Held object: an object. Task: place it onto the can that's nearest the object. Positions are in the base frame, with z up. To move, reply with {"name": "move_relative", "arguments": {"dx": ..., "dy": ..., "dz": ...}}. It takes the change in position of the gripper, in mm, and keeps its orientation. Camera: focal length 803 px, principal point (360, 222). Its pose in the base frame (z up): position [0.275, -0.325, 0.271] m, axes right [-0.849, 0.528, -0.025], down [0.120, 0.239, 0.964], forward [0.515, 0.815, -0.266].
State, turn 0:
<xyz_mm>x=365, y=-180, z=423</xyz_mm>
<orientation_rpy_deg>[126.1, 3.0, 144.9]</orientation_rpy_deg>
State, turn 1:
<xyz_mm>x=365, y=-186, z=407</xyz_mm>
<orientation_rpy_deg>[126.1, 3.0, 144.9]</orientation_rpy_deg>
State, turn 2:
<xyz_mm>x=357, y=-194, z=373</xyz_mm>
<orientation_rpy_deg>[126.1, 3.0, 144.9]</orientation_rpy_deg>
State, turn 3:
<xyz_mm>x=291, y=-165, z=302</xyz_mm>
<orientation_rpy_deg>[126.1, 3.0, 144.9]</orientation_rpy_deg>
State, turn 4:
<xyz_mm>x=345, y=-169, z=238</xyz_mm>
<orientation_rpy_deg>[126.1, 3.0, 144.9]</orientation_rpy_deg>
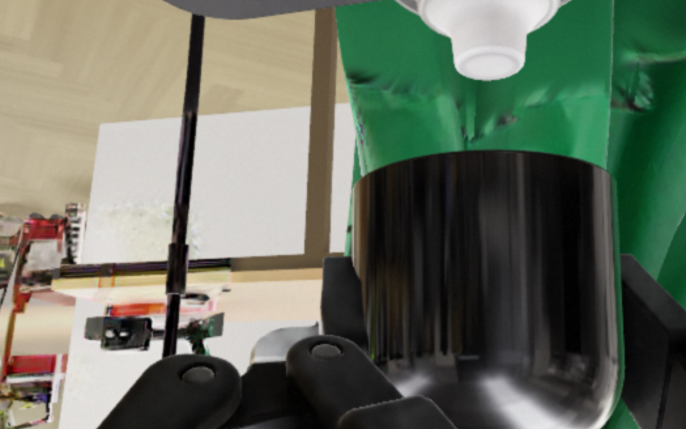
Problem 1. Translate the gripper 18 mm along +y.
{"name": "move_relative", "arguments": {"dx": 0, "dy": 18, "dz": 0}}
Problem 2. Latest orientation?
[126.1, 3.0, 144.9]
